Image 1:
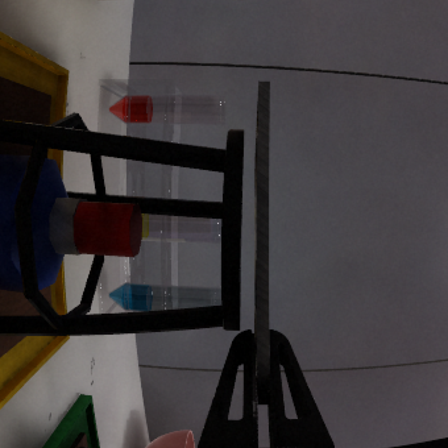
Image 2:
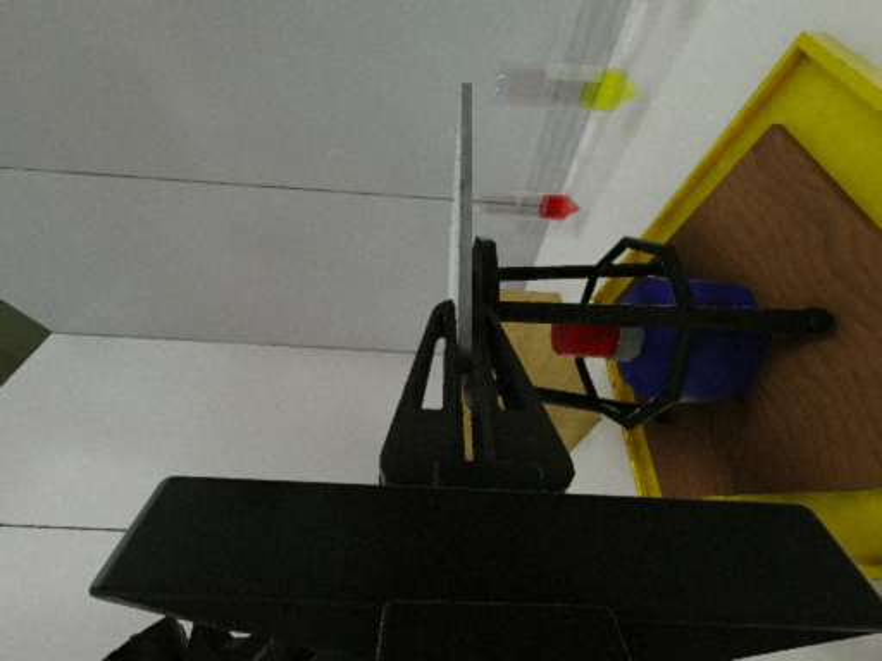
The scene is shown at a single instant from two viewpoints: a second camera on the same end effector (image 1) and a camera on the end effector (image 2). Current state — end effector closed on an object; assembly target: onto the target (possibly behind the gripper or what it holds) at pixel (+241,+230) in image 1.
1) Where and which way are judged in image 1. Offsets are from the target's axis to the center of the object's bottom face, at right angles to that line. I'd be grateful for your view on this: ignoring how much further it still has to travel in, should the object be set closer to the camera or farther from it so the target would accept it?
closer
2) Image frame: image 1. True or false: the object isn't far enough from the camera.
False
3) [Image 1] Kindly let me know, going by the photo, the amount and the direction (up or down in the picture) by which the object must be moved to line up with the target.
Up, 7.5 mm
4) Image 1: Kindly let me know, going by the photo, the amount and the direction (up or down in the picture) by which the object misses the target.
Down, 7.5 mm
